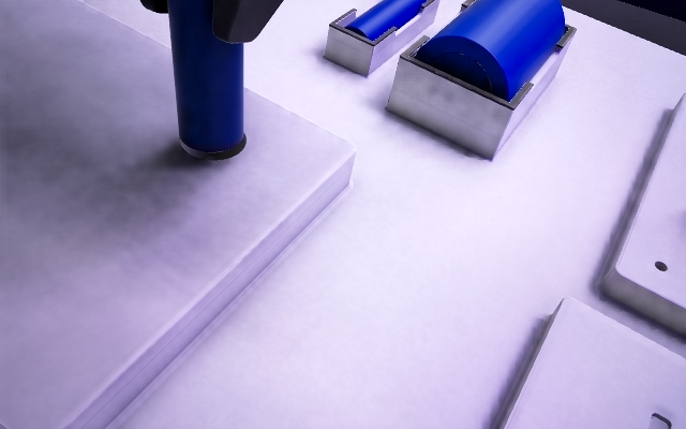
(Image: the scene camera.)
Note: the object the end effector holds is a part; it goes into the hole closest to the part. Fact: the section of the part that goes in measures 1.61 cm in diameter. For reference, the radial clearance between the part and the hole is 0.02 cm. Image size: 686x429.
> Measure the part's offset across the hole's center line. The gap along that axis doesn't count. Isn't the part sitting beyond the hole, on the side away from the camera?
No
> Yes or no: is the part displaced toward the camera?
Yes
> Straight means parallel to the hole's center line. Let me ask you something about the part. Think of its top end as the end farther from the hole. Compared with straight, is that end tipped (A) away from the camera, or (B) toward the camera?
A
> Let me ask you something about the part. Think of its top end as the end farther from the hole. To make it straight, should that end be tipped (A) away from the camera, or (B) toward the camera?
B
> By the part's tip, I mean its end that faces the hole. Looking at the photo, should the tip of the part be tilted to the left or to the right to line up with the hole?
To the left.
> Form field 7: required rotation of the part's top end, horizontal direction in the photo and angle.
Right, 3°
